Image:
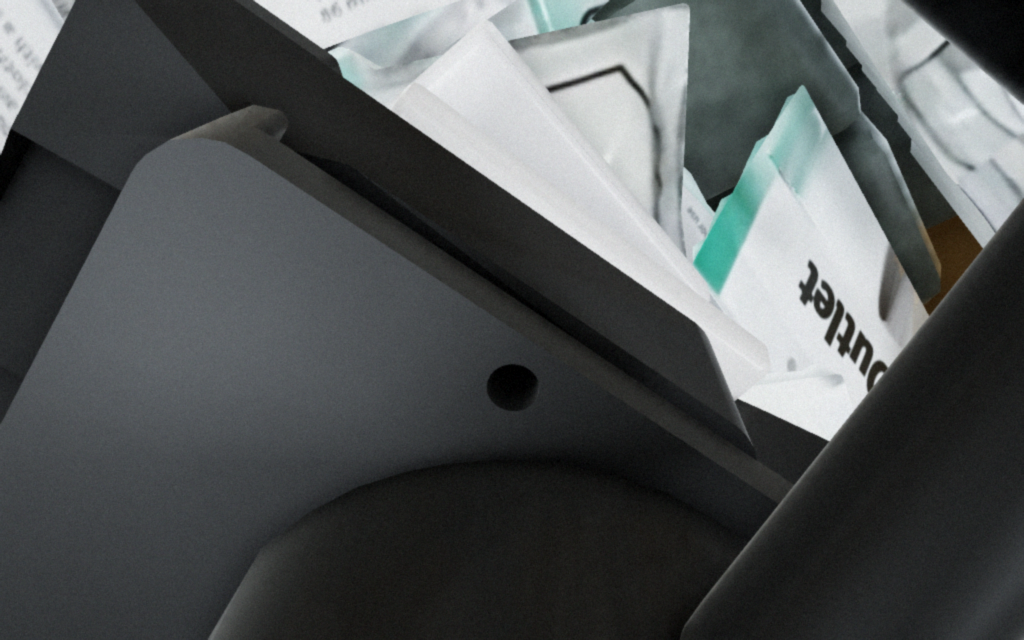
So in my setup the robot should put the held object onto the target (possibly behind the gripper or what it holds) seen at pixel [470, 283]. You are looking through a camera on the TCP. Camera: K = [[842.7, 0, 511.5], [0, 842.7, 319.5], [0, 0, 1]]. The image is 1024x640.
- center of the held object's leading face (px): [473, 363]
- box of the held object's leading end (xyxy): [213, 78, 771, 563]
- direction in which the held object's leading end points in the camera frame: [0.14, -0.53, 0.84]
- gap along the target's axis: 33.7 mm
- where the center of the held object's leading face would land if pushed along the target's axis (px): [485, 284]

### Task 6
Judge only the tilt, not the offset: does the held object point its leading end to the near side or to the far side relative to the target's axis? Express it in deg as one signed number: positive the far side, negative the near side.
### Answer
0

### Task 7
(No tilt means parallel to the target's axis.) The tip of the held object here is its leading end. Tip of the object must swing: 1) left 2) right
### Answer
1

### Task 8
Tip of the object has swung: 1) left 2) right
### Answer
2

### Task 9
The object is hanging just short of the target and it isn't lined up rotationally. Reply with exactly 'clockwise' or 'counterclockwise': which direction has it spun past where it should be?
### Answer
counterclockwise

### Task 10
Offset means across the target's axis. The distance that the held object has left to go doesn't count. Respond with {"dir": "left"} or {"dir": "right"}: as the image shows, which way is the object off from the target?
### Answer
{"dir": "right"}

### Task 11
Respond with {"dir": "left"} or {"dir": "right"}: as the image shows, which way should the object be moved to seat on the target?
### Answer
{"dir": "left"}
